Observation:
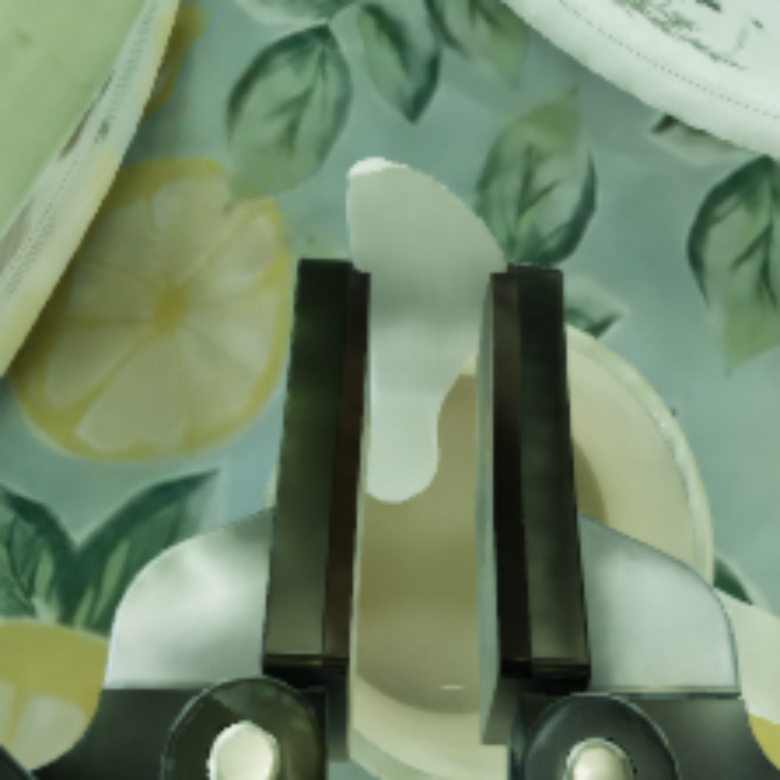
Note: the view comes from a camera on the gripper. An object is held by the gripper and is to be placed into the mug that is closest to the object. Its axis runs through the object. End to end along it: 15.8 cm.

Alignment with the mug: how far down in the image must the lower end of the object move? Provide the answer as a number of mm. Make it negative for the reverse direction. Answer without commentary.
+7.3

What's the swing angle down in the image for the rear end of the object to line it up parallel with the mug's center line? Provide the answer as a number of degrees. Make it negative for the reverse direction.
+8

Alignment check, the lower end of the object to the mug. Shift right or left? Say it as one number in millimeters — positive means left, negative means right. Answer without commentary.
-17.9

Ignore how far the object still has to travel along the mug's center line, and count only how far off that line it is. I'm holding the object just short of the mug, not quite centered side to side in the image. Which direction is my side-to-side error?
Leftward.

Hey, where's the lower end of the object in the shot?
(392, 495)

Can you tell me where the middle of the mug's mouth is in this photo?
(489, 540)

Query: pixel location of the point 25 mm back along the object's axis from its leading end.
(395, 470)

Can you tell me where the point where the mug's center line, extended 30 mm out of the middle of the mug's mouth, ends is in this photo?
(506, 543)

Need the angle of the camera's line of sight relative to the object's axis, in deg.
9

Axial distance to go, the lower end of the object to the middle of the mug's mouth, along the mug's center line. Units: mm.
Unclear from nearly end-on: about 0 to 21 mm. A look from the side would help.

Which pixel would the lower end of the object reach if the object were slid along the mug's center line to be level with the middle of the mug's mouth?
(390, 496)
